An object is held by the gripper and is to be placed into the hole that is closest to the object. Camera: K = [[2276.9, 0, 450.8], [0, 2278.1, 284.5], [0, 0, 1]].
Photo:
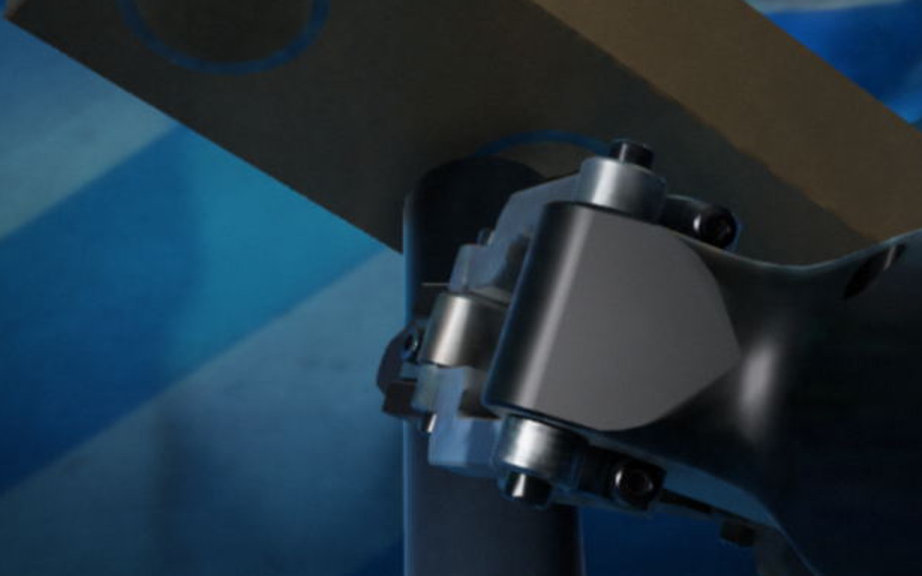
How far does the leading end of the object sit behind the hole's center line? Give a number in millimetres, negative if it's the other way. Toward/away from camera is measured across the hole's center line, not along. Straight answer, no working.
-13.3
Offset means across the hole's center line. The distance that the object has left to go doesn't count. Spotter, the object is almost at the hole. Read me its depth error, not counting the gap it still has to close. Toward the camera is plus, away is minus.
+13.3 mm
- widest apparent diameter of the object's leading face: 157 px
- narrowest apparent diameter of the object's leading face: 109 px
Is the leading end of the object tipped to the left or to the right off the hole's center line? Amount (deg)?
left, 1°
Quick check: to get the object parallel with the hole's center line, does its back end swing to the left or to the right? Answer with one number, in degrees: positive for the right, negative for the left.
-1
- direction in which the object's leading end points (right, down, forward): [-0.02, -0.74, 0.68]
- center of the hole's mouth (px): (543, 199)
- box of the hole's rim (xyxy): [462, 142, 623, 254]
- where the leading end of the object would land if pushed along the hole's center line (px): (480, 149)
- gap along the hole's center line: 15.4 mm
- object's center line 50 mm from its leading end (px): (489, 440)
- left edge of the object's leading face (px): (403, 215)
